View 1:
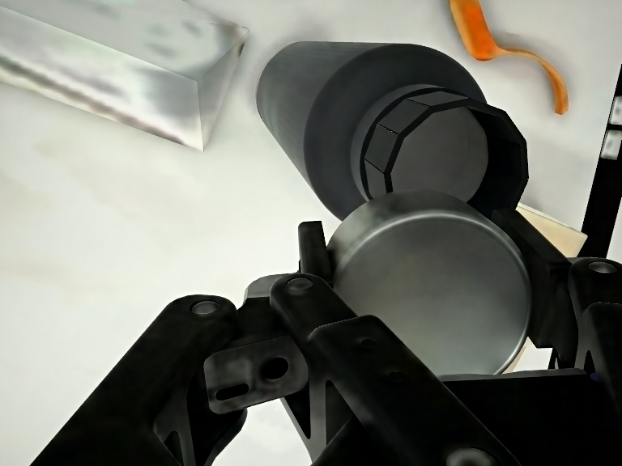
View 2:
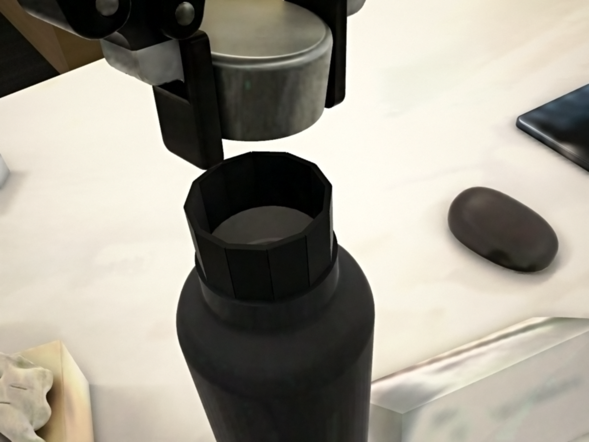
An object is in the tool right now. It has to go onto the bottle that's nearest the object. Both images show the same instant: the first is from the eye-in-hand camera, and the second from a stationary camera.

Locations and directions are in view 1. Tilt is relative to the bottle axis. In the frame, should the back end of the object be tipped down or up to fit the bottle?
down

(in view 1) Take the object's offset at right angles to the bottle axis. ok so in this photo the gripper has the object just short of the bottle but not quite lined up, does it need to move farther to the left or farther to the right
farther to the right

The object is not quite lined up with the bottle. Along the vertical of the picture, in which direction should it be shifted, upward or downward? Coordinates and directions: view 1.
Upward

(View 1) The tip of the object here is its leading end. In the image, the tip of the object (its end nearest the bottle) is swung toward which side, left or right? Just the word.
right
